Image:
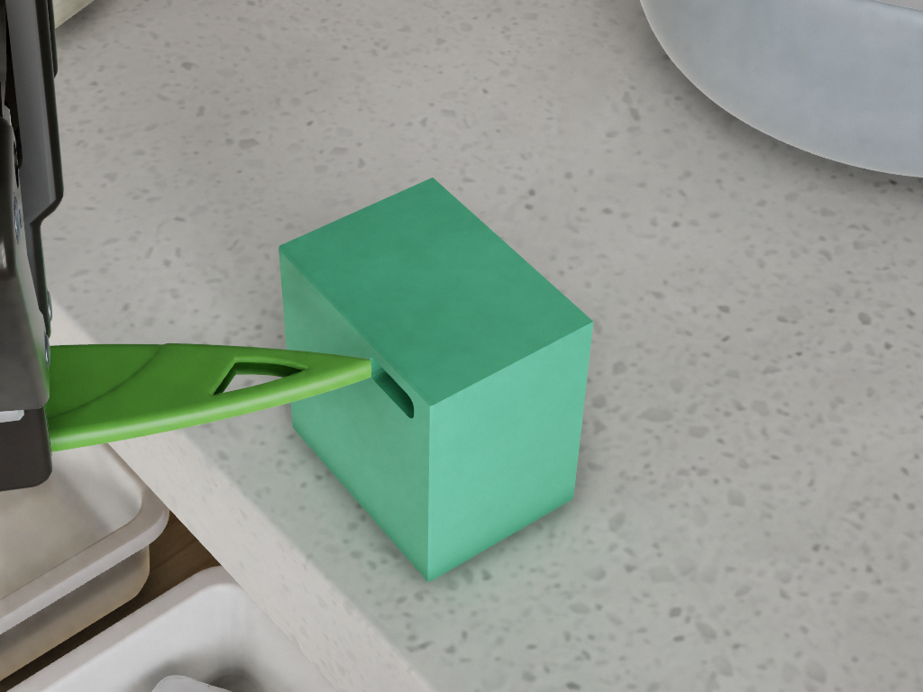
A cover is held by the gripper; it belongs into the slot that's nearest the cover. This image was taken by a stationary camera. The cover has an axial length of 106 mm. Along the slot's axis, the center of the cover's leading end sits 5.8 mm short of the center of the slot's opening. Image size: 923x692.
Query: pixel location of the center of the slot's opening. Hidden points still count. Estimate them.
(391,387)
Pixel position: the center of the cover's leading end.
(370,368)
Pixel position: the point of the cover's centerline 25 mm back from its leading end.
(237,378)
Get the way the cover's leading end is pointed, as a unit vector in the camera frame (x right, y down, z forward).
[0.99, -0.07, 0.15]
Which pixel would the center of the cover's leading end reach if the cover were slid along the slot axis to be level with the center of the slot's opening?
(395,355)
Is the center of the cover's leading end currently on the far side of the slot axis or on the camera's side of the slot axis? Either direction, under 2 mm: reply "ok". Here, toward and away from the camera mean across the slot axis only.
Camera's side
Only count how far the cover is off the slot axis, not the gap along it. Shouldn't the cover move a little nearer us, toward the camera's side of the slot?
No
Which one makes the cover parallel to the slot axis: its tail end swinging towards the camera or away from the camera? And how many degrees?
16° towards
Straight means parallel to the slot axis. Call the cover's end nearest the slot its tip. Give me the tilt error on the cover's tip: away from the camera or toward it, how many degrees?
Toward the camera, 16°
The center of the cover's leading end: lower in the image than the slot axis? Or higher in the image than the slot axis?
Higher
